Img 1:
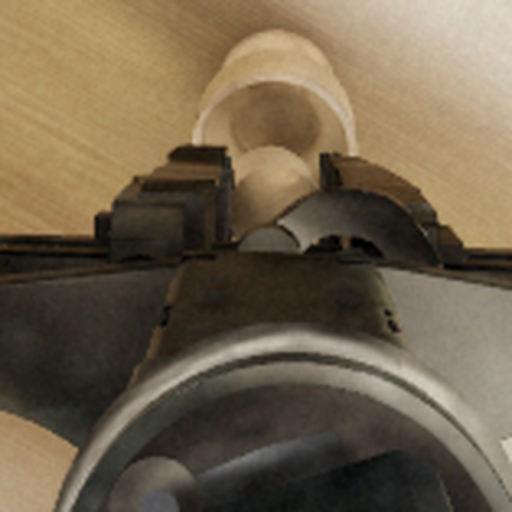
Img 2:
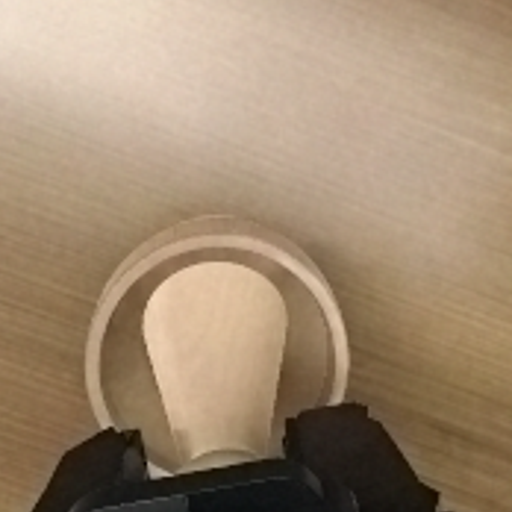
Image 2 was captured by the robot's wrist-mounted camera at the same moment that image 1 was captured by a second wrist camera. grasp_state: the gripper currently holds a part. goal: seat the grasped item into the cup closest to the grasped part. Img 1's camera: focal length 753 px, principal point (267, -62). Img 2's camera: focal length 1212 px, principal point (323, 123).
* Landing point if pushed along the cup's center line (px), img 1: (270, 180)
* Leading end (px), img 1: (270, 192)
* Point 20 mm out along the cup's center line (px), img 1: (272, 184)
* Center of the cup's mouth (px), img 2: (218, 364)
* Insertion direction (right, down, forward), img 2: [-0.10, -0.03, 0.99]
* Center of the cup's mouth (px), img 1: (274, 151)
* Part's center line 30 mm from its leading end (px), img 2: (222, 433)

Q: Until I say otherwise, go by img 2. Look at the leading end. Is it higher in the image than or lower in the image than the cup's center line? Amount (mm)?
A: Higher, 8.8 mm

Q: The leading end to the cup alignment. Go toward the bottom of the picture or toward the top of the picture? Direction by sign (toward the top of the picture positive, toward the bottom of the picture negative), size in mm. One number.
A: -8.8
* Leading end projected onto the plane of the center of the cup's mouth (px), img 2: (215, 315)
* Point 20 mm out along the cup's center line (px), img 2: (219, 391)

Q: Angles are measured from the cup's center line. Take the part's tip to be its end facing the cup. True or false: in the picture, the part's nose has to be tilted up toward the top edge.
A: False

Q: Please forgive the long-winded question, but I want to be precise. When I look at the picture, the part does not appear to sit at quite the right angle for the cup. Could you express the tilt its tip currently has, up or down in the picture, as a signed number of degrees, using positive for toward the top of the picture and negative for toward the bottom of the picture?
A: +23°
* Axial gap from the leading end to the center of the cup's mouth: 7.0 mm
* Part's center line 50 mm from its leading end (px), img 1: (275, 211)
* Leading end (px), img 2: (215, 322)

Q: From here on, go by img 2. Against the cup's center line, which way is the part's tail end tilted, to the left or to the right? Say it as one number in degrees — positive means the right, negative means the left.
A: +1

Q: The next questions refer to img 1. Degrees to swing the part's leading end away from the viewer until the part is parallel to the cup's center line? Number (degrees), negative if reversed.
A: -23
